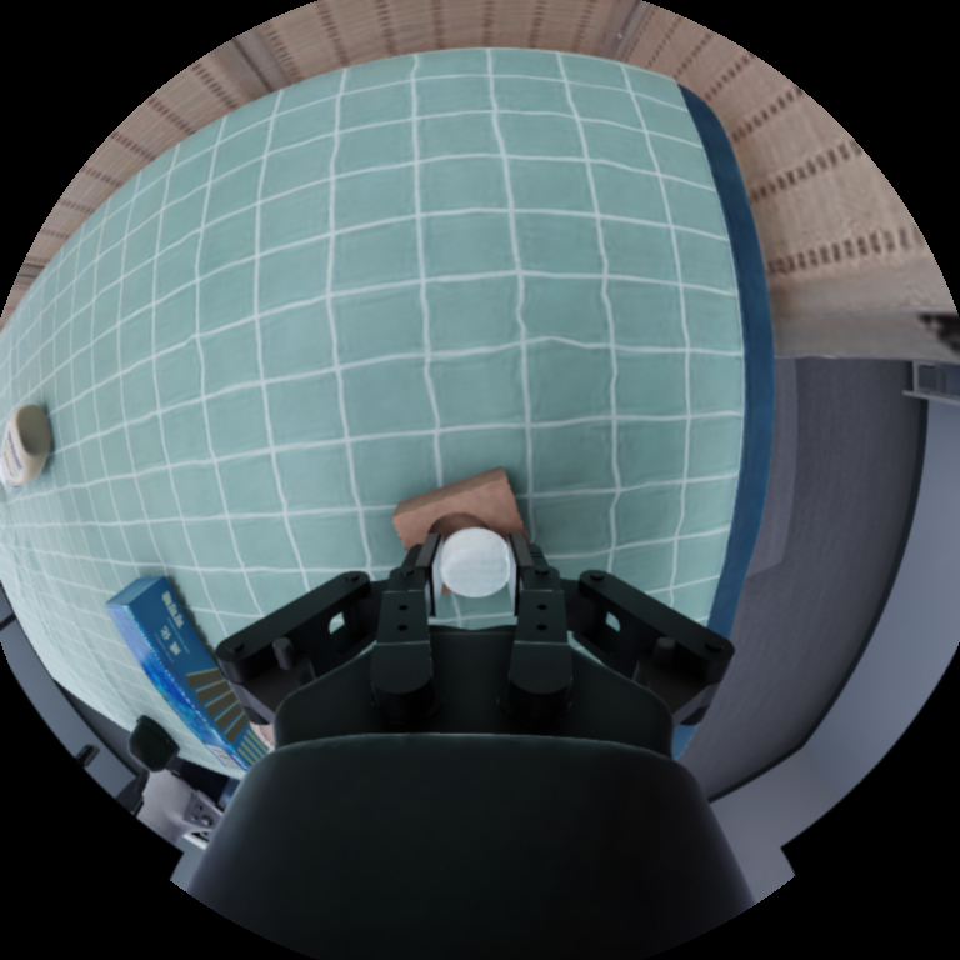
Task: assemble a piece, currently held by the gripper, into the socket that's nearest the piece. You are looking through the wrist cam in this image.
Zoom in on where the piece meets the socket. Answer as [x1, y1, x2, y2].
[390, 440, 570, 620]
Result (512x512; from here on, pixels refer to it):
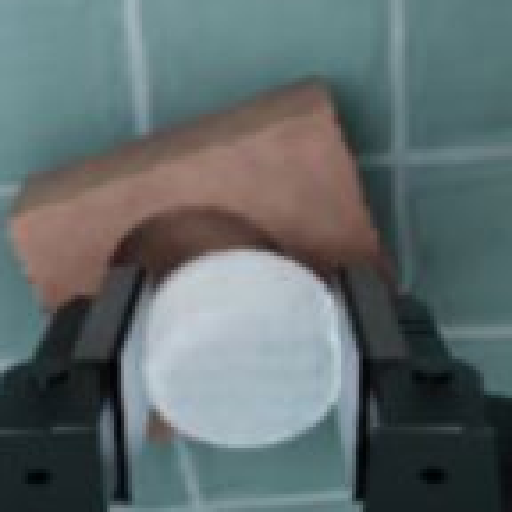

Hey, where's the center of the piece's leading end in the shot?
(242,324)

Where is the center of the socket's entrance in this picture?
(198,295)

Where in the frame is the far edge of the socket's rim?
(200,377)

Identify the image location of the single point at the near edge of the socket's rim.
(197,205)

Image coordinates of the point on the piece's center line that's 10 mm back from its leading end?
(242,367)

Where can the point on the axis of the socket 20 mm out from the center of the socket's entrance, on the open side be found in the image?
(196,352)

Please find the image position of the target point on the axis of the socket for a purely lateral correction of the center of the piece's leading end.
(197,324)

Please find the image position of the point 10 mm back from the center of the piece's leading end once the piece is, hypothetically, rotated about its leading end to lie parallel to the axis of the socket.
(243,355)

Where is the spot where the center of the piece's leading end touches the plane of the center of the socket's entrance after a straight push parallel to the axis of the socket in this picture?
(240,294)

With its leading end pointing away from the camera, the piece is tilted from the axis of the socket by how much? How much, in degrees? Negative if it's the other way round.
-13

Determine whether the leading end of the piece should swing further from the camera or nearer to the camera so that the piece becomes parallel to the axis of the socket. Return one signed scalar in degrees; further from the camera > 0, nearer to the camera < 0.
13
